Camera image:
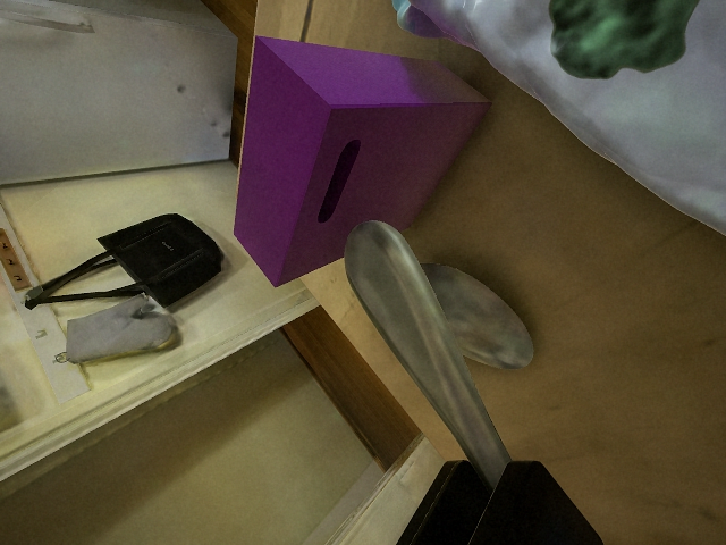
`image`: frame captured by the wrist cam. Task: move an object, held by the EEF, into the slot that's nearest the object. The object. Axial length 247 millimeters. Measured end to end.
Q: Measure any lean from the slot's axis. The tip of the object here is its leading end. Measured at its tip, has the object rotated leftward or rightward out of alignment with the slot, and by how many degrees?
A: Rightward, 12°
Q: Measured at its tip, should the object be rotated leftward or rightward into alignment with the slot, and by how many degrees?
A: Leftward, 12°
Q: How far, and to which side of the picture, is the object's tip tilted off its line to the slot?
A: 12° to the right
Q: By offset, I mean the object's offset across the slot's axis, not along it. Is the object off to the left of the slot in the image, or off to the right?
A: It's off to the left.
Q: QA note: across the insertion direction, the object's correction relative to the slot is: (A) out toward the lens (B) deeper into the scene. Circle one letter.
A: A
